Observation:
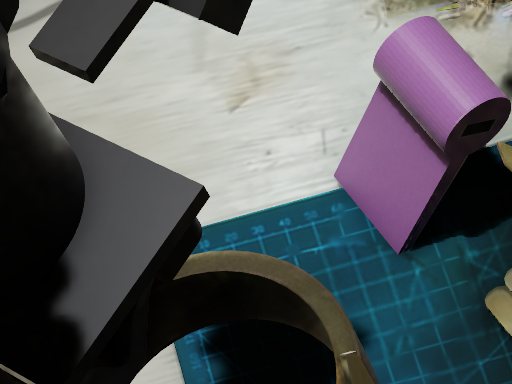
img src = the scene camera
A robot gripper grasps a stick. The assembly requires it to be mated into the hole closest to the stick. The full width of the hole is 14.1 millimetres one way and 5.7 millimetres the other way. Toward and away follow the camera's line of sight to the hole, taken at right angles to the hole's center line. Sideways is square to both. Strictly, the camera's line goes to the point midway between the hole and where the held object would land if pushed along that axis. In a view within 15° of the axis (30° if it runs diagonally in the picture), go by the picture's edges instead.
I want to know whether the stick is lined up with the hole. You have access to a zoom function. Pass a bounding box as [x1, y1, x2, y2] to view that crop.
[412, 90, 512, 190]
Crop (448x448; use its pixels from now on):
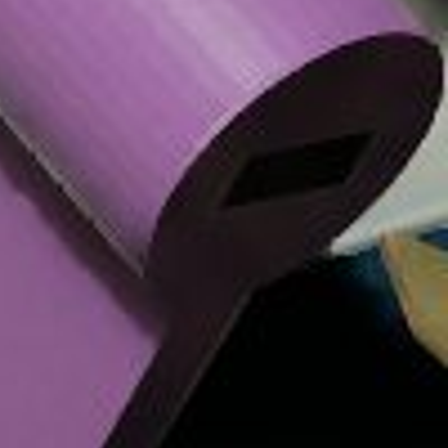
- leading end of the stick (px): x=385, y=239
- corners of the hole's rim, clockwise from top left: x=249, y=156, x=375, y=129, x=343, y=183, x=217, y=210
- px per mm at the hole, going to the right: 13.1
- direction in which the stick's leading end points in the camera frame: [-0.59, -0.59, 0.54]
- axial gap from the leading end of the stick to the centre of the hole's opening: 10 mm
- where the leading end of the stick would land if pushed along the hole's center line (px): x=306, y=150
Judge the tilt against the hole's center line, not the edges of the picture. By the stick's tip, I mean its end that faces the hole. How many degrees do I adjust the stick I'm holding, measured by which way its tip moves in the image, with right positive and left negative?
6°
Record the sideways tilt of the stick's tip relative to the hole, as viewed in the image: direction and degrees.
Left, 6°
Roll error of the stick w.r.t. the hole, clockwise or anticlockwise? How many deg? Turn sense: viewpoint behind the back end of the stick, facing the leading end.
11° anticlockwise
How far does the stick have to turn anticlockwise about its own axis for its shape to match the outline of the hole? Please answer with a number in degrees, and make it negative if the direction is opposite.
-11
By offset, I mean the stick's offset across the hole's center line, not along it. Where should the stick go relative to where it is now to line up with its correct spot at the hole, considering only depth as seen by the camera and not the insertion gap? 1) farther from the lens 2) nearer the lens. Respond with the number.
1
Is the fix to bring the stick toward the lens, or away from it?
Away from the lens, 1 mm.
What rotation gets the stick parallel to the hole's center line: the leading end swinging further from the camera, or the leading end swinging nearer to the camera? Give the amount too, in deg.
3° nearer
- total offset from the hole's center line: 2 mm
